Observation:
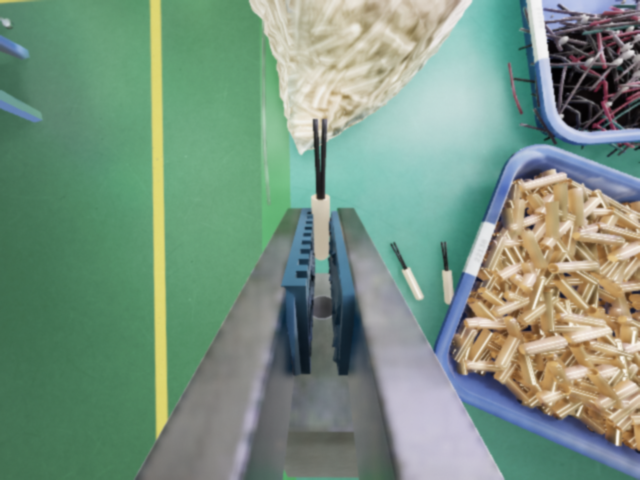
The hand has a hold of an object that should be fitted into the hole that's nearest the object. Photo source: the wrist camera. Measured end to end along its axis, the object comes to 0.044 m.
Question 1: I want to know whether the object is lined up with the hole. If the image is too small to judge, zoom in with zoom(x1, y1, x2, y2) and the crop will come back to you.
zoom(220, 150, 430, 360)
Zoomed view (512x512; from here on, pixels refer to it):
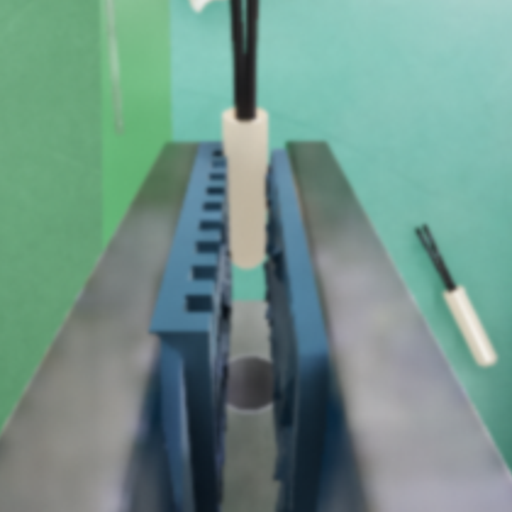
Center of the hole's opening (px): (249, 381)
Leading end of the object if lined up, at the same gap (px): (245, 272)
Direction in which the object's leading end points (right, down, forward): [0.01, 0.85, 0.53]
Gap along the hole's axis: 23.2 mm
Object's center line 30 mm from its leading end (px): (244, 57)
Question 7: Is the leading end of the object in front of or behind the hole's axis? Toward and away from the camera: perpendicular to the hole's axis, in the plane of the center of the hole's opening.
Behind
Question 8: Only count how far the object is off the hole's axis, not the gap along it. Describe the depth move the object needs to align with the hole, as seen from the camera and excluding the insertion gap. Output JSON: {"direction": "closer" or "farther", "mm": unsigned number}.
{"direction": "closer", "mm": 2.9}
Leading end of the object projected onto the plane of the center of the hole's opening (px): (250, 368)
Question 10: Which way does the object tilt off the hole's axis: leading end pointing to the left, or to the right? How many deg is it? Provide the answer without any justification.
Left, 1 degree
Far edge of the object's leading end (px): (246, 250)
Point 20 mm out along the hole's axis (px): (246, 290)
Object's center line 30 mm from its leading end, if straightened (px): (239, 56)
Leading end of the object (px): (246, 261)
